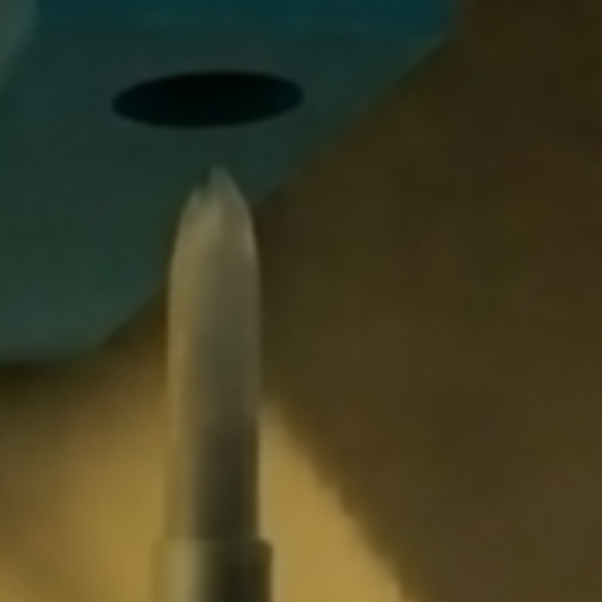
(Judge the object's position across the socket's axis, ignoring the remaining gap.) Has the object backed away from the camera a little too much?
No
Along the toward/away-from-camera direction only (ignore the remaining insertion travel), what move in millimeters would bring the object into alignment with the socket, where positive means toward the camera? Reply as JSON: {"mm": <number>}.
{"mm": -4.5}
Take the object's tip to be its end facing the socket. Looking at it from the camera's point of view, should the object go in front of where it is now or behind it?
behind
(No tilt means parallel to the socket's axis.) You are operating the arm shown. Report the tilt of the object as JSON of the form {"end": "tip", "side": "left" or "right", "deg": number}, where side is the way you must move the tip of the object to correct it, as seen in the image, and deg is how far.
{"end": "tip", "side": "left", "deg": 4}
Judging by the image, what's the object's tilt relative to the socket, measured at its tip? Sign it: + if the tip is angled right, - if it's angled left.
4°
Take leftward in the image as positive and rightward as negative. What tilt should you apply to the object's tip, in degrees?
4°
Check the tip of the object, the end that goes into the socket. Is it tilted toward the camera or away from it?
Toward the camera
